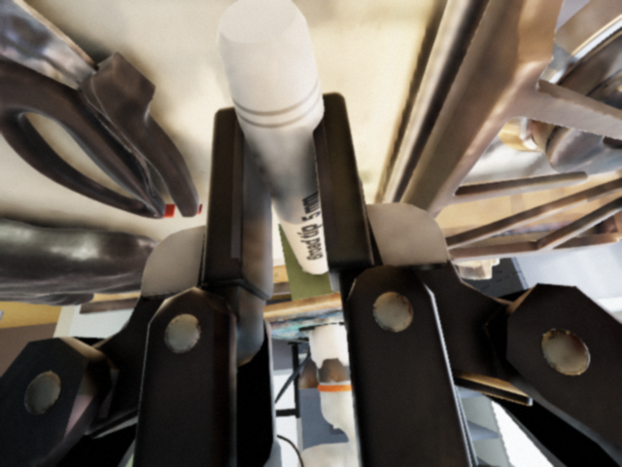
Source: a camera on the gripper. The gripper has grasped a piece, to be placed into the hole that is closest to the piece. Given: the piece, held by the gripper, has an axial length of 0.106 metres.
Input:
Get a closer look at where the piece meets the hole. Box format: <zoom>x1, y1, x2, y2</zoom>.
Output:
<zoom>230, 180, 420, 370</zoom>
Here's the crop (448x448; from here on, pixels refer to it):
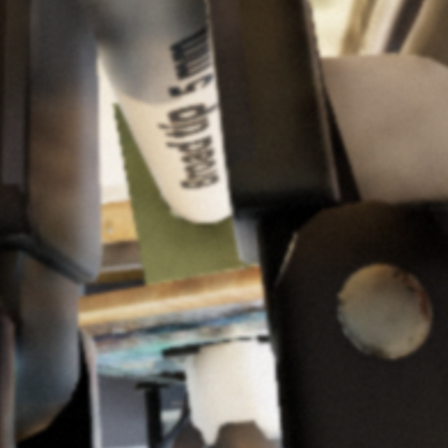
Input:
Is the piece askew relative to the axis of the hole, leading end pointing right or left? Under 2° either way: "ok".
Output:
right
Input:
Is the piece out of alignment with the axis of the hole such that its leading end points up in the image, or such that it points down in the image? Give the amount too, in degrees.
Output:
20° down
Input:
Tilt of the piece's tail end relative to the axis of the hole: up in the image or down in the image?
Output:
up
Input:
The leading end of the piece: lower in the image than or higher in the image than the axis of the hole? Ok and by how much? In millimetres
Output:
1 mm higher
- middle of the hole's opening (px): (204,182)
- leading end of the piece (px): (204,180)
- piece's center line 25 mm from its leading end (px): (192,135)
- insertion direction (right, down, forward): [0.03, 0.04, 1.00]
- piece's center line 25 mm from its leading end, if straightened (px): (202,186)
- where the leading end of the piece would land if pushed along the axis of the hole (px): (205,179)
